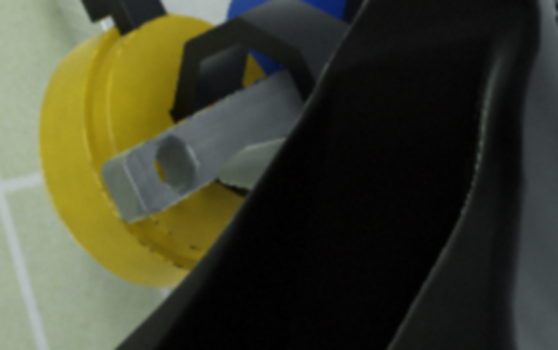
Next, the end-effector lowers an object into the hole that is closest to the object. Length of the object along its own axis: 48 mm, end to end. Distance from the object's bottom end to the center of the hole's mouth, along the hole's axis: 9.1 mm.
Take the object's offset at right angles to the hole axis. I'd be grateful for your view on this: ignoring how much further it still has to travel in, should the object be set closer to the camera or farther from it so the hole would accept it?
farther
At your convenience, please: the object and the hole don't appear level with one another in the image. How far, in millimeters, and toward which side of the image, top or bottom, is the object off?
Toward the bottom, 3.5 mm
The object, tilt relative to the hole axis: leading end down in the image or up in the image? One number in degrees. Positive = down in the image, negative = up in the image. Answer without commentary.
-6.1
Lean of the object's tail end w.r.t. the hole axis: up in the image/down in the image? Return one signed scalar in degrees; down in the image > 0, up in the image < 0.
6.1
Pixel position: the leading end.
(221, 174)
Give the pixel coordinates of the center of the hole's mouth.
(176, 164)
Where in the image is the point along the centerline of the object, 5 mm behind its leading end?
(249, 168)
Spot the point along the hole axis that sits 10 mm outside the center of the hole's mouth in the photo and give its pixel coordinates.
(225, 143)
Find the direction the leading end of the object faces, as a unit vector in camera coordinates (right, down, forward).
[-0.70, 0.27, 0.67]
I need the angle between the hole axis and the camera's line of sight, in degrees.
44.6°
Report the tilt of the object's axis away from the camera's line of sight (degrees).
46.3°
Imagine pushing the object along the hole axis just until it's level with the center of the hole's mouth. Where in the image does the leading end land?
(175, 192)
